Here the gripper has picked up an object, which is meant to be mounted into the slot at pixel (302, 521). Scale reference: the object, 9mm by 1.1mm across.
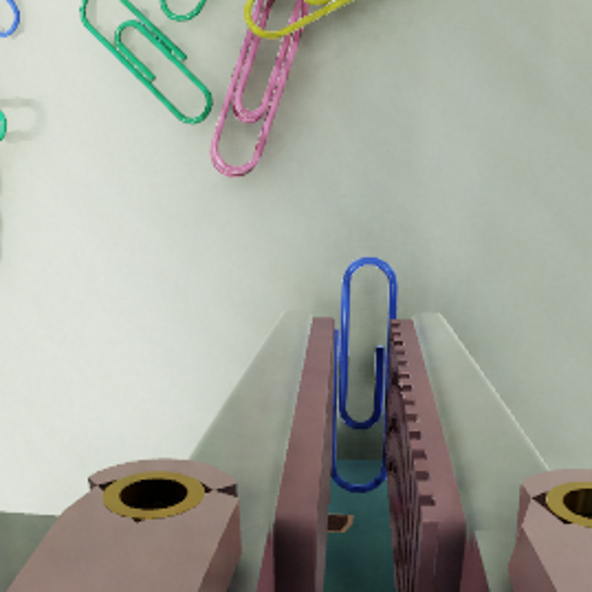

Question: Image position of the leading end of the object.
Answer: (357, 492)
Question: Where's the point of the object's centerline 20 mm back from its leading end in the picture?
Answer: (361, 356)
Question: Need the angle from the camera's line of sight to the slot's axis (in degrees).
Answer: 65.9
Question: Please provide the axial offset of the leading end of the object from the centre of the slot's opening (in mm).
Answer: 4
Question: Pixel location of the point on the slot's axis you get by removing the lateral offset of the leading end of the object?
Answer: (300, 495)
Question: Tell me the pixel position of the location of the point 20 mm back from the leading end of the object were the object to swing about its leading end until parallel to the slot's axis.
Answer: (350, 356)
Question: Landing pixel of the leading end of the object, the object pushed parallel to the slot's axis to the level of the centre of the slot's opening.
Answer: (359, 518)
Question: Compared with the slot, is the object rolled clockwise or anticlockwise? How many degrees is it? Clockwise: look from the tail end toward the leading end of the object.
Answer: 9.8° anticlockwise
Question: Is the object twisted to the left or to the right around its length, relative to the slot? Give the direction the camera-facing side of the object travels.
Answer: right
